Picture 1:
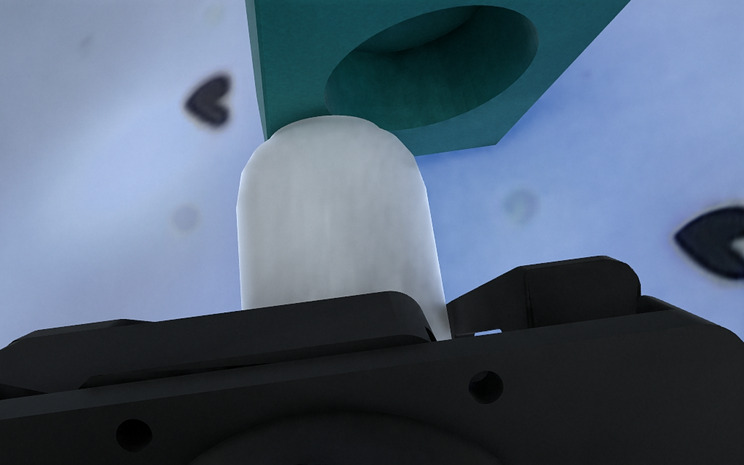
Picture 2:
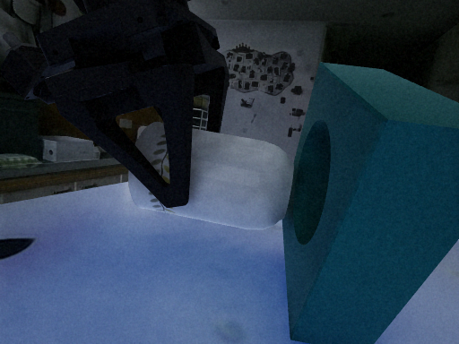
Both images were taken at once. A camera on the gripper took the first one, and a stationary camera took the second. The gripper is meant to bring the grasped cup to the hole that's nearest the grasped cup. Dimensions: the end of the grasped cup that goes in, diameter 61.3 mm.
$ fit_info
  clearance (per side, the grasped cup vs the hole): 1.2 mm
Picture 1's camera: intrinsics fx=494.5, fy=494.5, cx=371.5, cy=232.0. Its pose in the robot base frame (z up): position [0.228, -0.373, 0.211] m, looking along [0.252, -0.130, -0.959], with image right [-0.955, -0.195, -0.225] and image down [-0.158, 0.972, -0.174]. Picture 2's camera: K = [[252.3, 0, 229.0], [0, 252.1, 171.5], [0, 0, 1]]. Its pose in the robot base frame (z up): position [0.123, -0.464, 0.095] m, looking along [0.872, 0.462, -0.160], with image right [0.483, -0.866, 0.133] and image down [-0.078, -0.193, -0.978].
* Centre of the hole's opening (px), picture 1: (429, 80)
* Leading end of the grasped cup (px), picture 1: (326, 142)
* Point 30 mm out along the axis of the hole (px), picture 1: (454, 173)
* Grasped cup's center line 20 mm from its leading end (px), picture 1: (332, 198)
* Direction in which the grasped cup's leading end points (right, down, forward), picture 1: [-0.13, -0.97, 0.23]
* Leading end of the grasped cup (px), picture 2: (287, 191)
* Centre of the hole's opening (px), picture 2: (308, 181)
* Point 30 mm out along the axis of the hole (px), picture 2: (250, 173)
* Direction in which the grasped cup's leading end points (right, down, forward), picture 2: [0.97, 0.18, -0.14]
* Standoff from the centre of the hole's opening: 2.6 mm
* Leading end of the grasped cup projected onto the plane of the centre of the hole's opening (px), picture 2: (291, 191)
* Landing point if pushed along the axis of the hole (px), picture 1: (324, 135)
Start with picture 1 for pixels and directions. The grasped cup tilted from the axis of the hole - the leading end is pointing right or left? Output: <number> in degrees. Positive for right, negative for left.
5
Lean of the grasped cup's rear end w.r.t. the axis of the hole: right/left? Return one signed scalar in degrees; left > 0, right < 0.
5
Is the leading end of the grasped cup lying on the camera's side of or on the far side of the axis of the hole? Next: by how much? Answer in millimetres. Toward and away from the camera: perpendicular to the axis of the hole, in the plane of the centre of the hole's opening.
18.8 mm to the far side
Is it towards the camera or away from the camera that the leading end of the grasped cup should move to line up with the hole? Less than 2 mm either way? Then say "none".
Towards
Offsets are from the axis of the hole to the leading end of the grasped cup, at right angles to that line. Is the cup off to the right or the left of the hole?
It's off to the left.
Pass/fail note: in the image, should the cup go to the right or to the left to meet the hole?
To the right
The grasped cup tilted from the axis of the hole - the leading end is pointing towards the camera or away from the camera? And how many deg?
1° away
